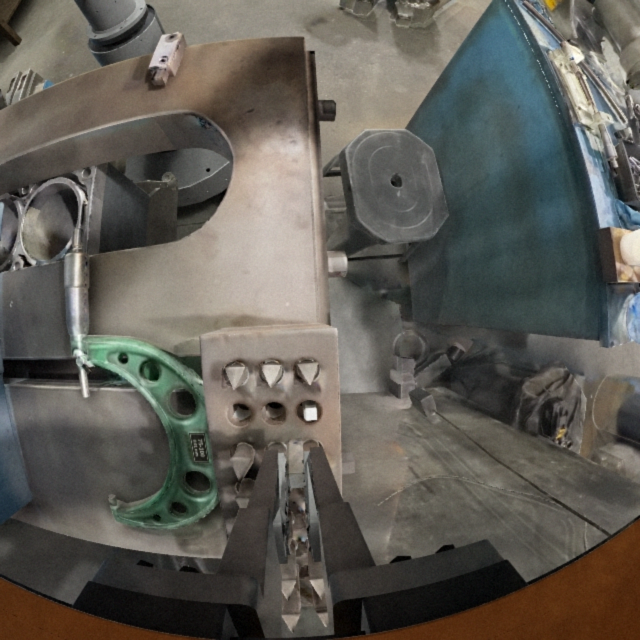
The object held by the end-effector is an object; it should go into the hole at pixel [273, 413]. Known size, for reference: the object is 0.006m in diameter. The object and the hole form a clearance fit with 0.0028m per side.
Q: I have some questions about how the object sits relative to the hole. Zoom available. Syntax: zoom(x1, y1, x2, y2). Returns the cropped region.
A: zoom(200, 370, 330, 500)
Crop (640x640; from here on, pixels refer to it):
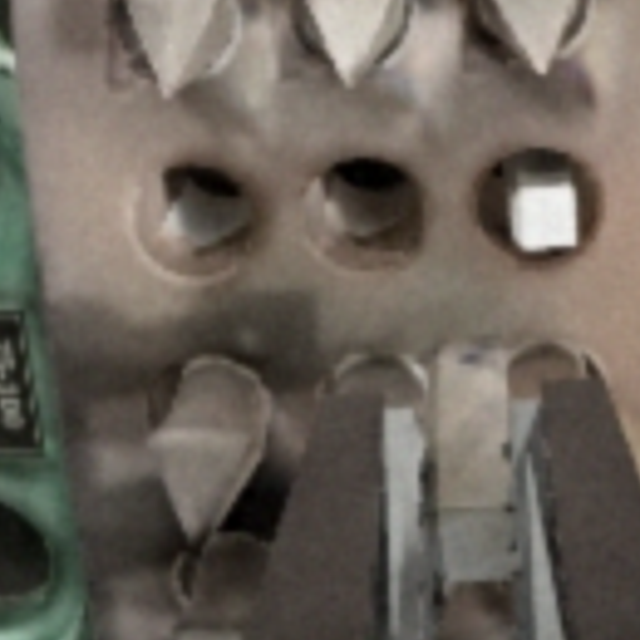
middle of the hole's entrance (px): (363, 216)
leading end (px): (468, 371)
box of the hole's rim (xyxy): [302, 158, 424, 274]
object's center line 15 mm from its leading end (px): (470, 460)
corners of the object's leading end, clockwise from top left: (427, 341), (502, 335), (508, 400), (435, 406)
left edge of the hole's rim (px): (301, 212)
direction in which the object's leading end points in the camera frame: [-0.08, -0.08, 0.99]
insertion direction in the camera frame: [-0.09, -0.03, 1.00]
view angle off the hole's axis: 18.4 degrees
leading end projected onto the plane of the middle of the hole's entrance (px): (462, 255)
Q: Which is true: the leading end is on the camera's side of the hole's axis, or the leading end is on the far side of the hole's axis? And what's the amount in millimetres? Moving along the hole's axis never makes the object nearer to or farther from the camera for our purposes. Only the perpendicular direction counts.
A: 3.5 mm to the far side
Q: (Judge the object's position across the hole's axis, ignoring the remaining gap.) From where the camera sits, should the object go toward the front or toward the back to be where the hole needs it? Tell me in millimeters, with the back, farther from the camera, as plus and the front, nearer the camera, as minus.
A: -3.5 mm
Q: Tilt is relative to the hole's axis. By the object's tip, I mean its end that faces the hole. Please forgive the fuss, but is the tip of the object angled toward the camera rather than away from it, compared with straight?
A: Yes
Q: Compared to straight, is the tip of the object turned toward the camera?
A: Yes
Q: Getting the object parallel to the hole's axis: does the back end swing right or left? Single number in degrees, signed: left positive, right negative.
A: -0.5
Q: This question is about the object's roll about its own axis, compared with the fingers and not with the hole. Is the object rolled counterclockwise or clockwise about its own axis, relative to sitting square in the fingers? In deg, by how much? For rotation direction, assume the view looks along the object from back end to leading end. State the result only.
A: 0.8 degrees counterclockwise
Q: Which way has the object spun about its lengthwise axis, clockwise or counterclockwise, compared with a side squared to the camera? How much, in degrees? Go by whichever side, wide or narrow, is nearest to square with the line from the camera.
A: 4.1 degrees counterclockwise
